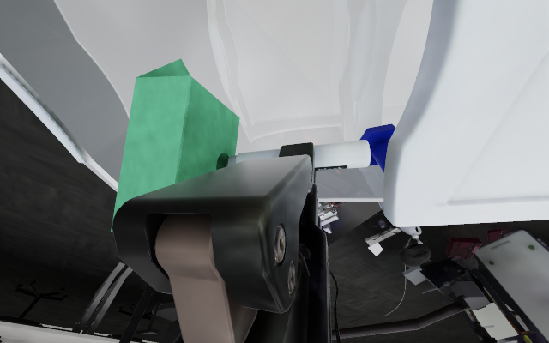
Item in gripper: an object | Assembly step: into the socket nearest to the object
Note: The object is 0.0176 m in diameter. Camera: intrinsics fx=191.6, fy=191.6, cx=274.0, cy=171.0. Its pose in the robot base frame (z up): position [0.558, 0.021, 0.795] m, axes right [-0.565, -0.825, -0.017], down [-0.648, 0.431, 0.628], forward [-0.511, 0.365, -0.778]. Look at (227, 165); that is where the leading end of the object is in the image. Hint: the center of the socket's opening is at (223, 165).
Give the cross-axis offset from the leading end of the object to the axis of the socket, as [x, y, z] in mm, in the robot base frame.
[1.3, -0.2, 2.0]
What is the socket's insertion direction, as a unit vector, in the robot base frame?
[0.48, 0.85, -0.24]
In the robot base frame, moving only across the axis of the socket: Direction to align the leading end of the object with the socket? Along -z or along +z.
+z
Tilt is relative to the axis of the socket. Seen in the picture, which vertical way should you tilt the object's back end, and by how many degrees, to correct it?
Down, 9°
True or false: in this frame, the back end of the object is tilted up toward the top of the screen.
True
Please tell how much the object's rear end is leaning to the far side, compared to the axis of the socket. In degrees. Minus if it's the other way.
-3
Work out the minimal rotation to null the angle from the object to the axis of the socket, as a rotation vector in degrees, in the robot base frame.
[-4, 0, -8]
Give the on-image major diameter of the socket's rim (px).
26
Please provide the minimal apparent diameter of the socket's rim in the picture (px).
13
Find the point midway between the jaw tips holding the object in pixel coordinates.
(299, 159)
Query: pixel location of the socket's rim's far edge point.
(229, 166)
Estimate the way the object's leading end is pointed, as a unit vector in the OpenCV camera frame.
[-0.95, 0.07, 0.29]
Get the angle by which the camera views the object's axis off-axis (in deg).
59
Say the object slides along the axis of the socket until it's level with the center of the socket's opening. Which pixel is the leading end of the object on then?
(225, 165)
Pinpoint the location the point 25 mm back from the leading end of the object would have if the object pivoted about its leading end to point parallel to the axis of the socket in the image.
(256, 168)
